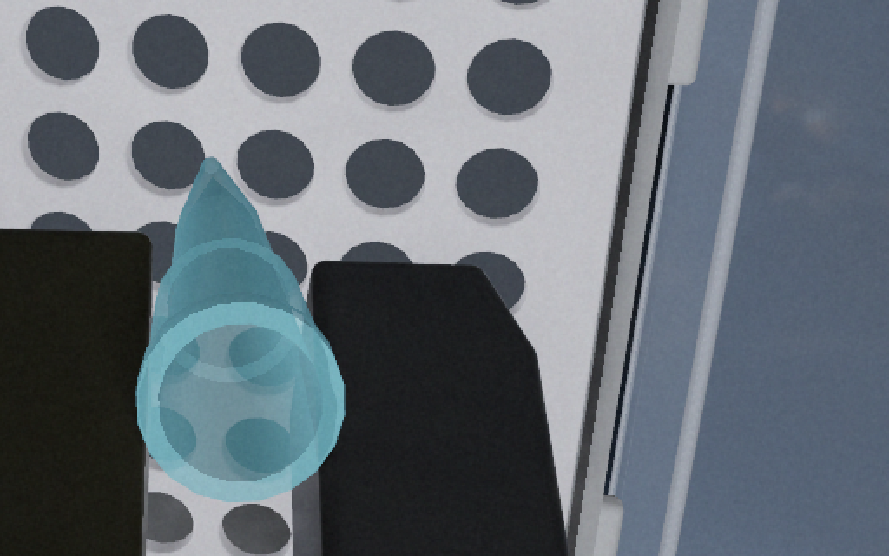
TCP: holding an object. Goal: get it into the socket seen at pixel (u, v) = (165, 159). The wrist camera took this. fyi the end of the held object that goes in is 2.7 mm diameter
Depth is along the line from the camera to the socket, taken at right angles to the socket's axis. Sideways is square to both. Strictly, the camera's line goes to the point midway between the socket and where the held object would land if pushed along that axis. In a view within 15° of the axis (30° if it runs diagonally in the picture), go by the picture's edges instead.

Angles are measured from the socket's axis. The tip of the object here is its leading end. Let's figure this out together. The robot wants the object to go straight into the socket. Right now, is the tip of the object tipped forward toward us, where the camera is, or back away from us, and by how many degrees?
Back away from us, 15 degrees.

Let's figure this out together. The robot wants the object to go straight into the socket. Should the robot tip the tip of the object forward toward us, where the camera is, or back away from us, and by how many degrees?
Forward toward us, 15 degrees.

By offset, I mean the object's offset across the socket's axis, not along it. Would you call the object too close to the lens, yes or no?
Yes

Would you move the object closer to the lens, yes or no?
No

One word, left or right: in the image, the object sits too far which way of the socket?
right

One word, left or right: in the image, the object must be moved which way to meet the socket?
left

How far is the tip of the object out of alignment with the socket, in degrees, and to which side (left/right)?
4 degrees, left

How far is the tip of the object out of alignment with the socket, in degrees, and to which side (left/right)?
4 degrees, left
